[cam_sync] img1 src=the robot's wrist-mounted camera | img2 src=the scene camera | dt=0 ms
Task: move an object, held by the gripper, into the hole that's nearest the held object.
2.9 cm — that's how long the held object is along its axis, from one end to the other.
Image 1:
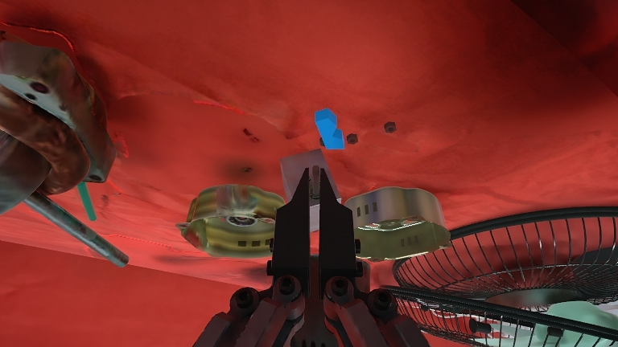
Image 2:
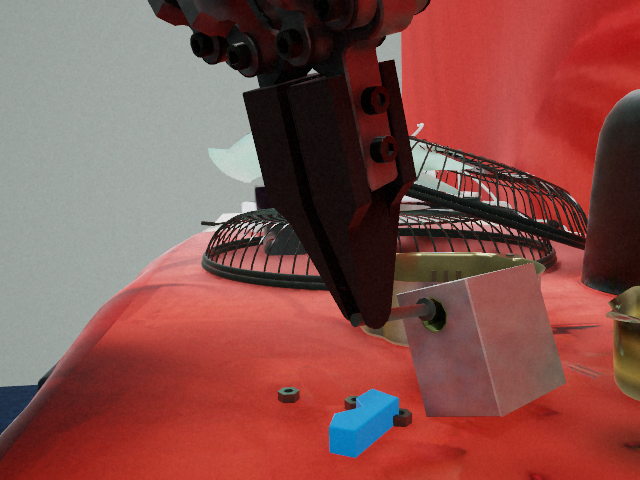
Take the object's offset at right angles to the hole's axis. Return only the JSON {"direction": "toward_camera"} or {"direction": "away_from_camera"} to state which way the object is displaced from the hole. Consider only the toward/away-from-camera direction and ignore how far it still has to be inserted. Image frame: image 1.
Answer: {"direction": "toward_camera"}
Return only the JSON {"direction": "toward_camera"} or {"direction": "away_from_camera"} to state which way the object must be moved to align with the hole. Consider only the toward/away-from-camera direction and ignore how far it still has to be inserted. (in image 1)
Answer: {"direction": "away_from_camera"}
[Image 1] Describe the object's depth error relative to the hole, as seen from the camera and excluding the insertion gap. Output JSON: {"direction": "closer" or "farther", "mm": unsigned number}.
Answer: {"direction": "closer", "mm": 2.2}
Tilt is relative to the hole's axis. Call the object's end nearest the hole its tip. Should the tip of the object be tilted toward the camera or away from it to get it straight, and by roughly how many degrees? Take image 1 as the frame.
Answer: Toward the camera, 4.5°
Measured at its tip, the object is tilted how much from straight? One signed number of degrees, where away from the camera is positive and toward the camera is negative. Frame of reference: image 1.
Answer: +4.5°
